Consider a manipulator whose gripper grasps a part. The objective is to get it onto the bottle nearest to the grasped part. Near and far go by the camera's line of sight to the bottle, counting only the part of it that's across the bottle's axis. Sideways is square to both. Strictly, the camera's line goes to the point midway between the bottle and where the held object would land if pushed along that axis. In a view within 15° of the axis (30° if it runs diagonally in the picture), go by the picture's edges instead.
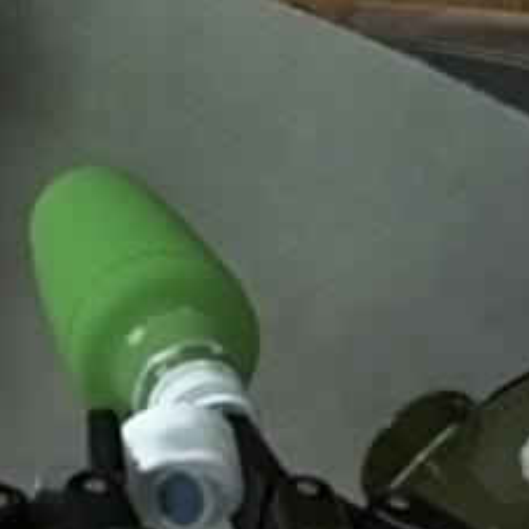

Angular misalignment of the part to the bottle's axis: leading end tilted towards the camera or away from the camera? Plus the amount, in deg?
7° towards
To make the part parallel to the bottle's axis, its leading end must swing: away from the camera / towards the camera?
away
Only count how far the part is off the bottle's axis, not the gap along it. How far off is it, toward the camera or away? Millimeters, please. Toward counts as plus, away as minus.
+11.3 mm
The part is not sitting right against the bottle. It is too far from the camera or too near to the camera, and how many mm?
Too near to the camera, by 11.3 mm.
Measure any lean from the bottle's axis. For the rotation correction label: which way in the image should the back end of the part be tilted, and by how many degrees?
Right, 13°
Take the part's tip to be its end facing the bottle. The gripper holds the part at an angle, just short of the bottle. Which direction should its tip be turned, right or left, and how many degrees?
Left, 13 degrees
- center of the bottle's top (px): [218, 443]
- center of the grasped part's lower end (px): [173, 446]
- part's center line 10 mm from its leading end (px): [178, 477]
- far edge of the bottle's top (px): [233, 475]
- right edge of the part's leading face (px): [231, 426]
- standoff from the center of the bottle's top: 6.6 mm
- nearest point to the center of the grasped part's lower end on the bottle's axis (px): [226, 457]
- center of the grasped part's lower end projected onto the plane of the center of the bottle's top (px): [166, 431]
